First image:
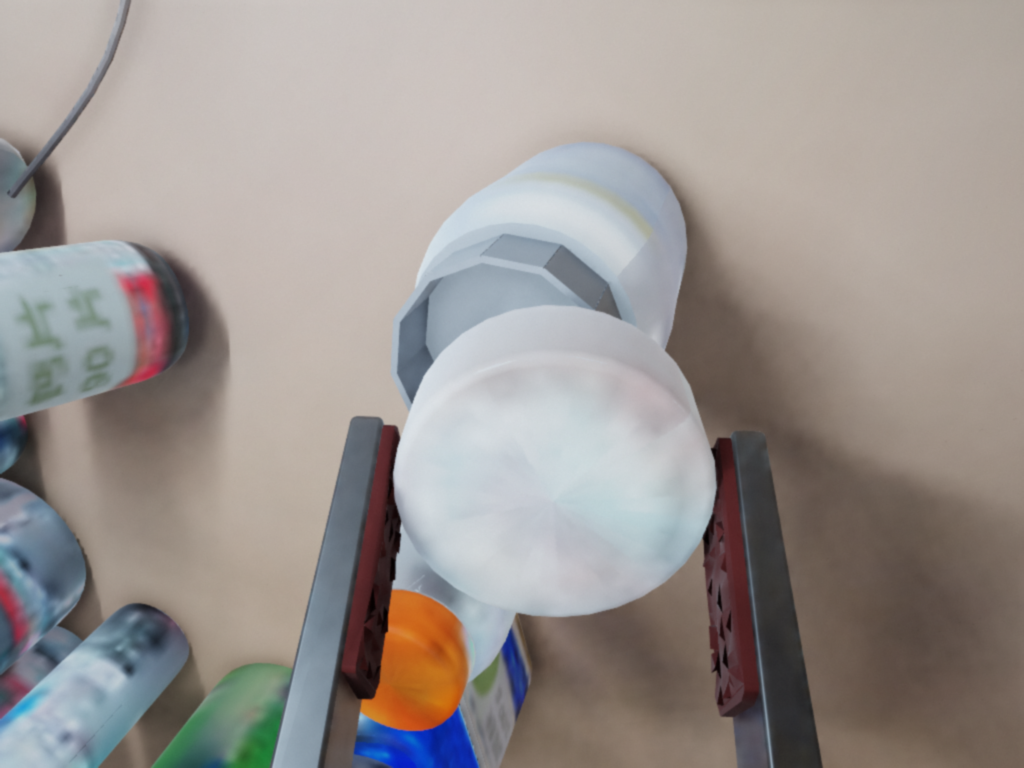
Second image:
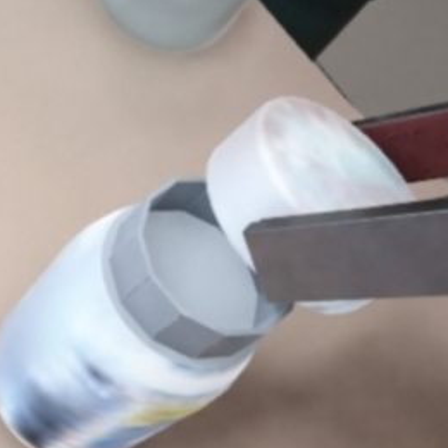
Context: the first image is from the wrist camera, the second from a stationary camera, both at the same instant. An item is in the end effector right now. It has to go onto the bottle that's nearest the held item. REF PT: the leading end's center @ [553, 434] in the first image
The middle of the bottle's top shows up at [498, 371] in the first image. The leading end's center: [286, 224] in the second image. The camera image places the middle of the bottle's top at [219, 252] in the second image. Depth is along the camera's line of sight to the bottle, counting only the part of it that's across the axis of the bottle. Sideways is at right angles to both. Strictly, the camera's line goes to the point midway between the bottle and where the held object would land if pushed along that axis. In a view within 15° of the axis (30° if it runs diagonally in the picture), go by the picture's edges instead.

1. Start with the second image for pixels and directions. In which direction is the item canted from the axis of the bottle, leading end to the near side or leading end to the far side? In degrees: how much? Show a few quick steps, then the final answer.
If it were straight, the item would be seen about 47° from end-on
It's seen about 60° from end-on
Its back end leans 60 - 47 = 13° to the far side, so its leading end points to the near side
So: 13° to the near side
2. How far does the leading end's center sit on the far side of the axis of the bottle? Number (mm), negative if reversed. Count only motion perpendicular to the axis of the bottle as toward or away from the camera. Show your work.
The second image: leading end at [286, 224], bottle at [219, 252]
The first image: leading end at [553, 434], bottle at [498, 371]
Let g be the gap along the axis, d the offset away from the second image's camera, and s the offset downward in the second image
s ≈ 4.9 mm
In the second image it looks 17.1 mm out along the axis: 0.68 g + 0.73 d - 0.01 s = 17.1
In the first image it looks 14.7 mm across the axis (right is positive): 0.91 d + 0.41 s = 14.7
Solving: g = 10.2 mm, d = 13.9 mm
So: 13.9
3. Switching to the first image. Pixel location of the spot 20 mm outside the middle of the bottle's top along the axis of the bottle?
[465, 418]
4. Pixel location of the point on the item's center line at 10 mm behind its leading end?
[553, 465]
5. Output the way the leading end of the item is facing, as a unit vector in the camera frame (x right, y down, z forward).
[0.05, -0.47, 0.88]
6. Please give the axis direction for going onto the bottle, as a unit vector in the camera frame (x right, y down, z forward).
[0.26, -0.41, 0.87]
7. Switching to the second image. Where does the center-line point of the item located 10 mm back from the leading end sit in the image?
[316, 202]
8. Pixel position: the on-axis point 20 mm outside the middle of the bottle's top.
[264, 215]
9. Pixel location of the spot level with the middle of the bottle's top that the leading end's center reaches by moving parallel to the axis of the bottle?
[263, 242]
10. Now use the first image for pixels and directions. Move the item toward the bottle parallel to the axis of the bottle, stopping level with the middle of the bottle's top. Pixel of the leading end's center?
[564, 410]
